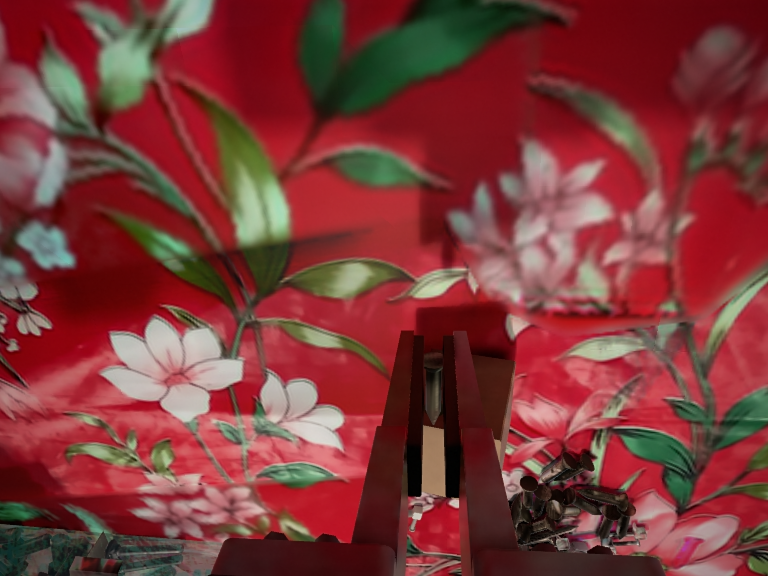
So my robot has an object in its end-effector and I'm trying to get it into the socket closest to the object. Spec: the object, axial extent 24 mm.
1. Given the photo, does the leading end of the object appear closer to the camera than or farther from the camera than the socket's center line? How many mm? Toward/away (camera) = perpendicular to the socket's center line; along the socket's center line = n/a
15.9 mm closer
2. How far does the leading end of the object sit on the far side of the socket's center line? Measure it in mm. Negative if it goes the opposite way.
-15.9
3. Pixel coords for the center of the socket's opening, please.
x=434, y=408
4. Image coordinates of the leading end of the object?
x=433, y=424
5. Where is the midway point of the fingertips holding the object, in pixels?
x=433, y=356
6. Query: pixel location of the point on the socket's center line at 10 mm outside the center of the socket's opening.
x=434, y=385
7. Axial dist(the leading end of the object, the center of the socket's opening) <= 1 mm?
no
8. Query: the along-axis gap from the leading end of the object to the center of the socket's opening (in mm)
8.0
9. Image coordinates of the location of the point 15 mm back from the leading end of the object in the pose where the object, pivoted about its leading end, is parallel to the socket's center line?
x=433, y=386
